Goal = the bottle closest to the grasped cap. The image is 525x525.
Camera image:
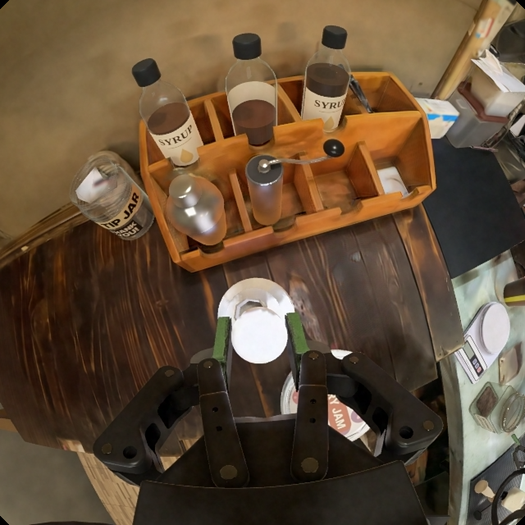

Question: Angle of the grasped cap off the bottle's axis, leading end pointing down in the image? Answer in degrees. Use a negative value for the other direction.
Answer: -7
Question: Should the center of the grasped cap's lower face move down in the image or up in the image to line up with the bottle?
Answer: up
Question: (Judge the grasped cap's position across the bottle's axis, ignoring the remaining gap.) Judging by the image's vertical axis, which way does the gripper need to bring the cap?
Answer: Up
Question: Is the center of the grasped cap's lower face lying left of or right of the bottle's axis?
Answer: right
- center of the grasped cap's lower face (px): (259,331)
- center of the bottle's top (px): (250,314)
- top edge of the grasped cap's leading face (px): (259,306)
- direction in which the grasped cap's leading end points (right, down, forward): [0.00, 0.10, 0.99]
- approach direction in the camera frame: [0.05, 0.23, 0.97]
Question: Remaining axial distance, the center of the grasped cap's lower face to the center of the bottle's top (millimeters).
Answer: Hard to tell from nearly end-on: probably 23 to 44 mm. A side view would settle it.
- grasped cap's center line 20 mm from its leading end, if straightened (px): (257,333)
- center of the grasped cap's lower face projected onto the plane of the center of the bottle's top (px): (261,329)
